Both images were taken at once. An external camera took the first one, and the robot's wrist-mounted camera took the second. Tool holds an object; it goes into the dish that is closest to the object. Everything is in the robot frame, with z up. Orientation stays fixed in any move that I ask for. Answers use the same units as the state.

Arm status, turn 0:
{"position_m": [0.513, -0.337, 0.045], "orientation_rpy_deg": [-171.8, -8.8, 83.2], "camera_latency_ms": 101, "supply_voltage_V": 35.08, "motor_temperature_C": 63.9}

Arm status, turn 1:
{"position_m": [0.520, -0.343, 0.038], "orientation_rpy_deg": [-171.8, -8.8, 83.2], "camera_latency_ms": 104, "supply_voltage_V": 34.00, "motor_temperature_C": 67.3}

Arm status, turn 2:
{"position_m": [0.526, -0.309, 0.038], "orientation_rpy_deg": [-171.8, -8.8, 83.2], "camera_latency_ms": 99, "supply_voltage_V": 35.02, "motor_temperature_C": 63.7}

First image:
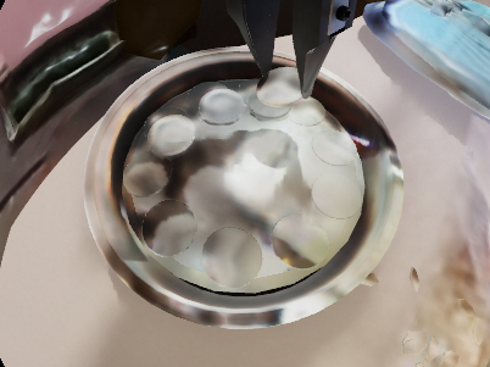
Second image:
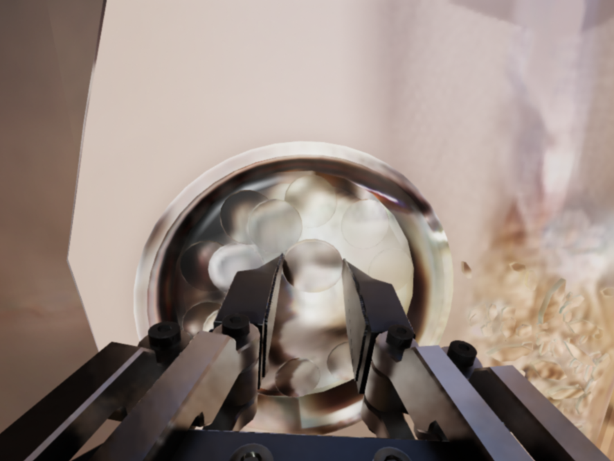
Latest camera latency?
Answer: 99 ms
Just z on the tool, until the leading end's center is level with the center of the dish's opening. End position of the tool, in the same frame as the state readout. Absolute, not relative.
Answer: [0.526, -0.309, 0.024]
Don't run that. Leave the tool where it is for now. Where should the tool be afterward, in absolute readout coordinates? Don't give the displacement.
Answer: [0.526, -0.309, 0.038]
